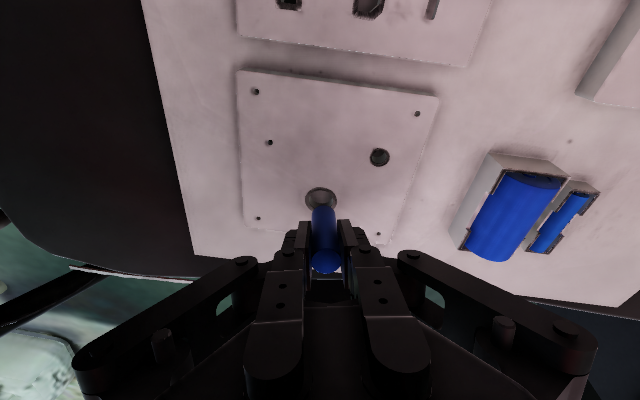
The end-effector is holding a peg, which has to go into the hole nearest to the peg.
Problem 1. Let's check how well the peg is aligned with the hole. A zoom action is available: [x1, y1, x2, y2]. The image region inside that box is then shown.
[240, 140, 400, 300]
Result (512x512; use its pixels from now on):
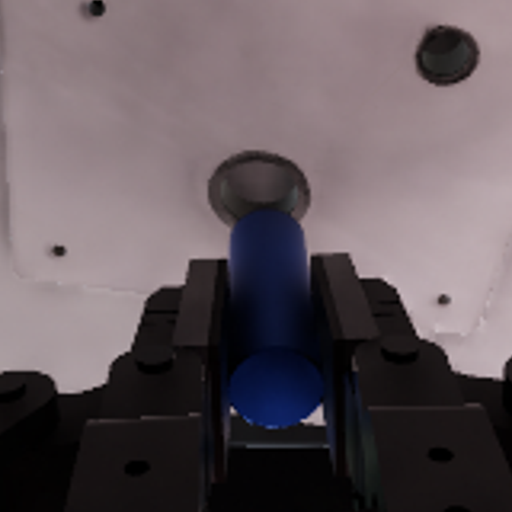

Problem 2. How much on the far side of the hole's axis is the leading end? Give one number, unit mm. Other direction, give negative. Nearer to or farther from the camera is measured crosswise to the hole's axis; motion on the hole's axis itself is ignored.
4

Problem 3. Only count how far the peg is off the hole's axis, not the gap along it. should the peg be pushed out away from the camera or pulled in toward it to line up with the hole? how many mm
pulled in toward the camera, 4 mm

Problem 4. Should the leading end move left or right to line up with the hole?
left

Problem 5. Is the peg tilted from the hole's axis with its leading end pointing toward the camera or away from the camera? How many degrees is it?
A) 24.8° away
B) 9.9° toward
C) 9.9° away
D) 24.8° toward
C

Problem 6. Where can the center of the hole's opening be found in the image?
(259, 194)

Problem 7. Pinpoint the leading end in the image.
(267, 241)

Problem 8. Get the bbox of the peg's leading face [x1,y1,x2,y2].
[228, 207, 305, 274]

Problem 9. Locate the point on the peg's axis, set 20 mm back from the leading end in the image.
(270, 291)

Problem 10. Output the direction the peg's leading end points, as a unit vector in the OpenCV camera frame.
[-0.02, -0.42, 0.91]

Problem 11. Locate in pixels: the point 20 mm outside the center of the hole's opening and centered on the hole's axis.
(253, 251)

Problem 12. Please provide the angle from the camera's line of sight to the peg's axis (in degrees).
28.4°

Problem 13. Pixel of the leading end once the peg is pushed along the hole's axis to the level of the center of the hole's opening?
(269, 211)

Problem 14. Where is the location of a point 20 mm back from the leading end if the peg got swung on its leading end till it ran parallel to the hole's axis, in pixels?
(261, 305)
